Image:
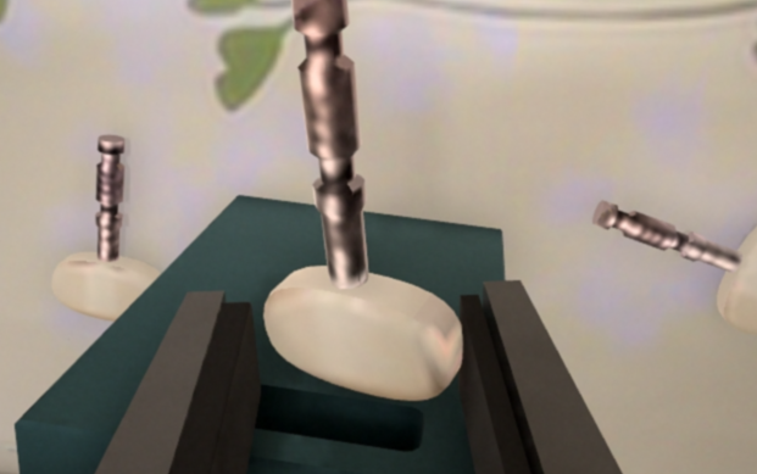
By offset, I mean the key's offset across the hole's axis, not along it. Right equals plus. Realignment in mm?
-6.0 mm
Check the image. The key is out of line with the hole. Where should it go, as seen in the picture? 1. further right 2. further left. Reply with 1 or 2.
2
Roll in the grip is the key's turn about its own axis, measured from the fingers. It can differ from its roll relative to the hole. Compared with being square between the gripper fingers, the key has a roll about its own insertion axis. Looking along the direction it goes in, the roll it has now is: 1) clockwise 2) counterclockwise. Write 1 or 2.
1
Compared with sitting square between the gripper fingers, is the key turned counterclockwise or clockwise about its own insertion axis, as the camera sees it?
Clockwise
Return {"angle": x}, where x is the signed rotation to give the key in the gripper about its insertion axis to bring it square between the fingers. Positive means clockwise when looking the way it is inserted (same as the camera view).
{"angle": -29}
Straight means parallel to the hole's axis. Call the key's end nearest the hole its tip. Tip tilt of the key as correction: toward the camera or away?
As correction, the tip should be tilted 7° toward the camera.
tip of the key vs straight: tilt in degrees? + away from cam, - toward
+7°
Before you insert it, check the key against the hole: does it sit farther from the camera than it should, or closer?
Farther
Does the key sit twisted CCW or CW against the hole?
It sits twisted 20° CW.
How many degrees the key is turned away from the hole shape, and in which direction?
20° clockwise
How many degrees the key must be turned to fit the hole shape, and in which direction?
20° counterclockwise
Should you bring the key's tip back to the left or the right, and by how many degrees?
The left, 10°
